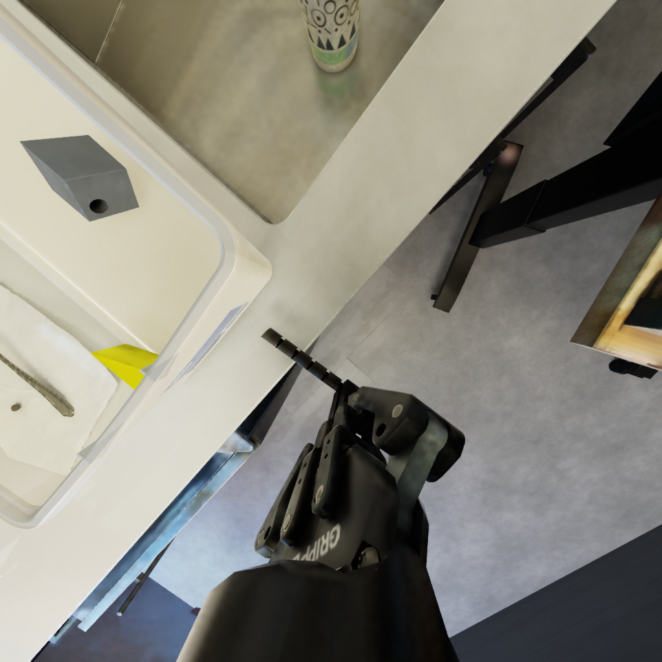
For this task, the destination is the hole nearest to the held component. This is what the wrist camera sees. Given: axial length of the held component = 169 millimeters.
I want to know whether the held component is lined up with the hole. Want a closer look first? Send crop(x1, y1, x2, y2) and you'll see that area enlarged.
crop(60, 110, 370, 420)
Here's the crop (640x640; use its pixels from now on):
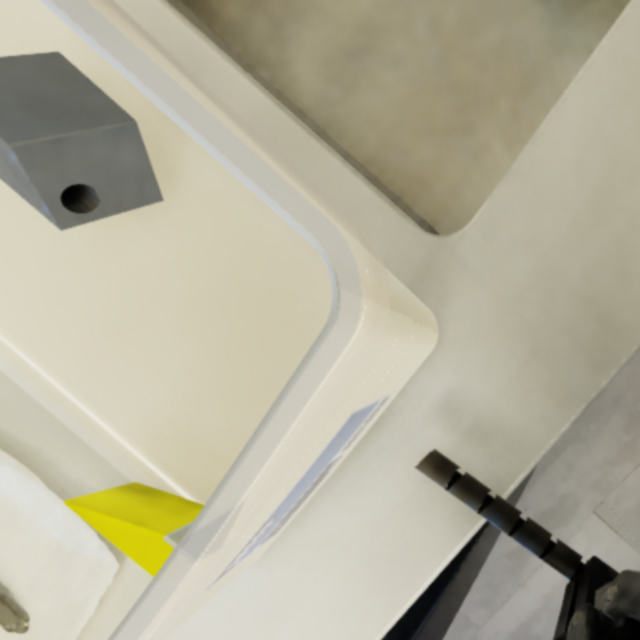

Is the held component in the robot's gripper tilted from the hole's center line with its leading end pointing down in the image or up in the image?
down

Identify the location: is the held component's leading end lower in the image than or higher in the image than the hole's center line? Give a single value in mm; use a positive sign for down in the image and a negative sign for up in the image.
-10.9

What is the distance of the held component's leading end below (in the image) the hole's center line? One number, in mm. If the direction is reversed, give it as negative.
-10.9
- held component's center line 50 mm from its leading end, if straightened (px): (517, 539)
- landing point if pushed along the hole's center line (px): (117, 189)

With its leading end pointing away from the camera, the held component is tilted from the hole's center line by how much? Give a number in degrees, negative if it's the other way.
+1
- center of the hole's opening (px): (81, 199)
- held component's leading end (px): (423, 456)

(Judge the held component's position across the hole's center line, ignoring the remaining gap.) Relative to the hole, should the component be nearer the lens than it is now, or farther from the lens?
Nearer

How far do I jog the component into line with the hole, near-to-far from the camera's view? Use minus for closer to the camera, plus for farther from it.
-4.4 mm
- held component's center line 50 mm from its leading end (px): (524, 530)
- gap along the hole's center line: 148.0 mm
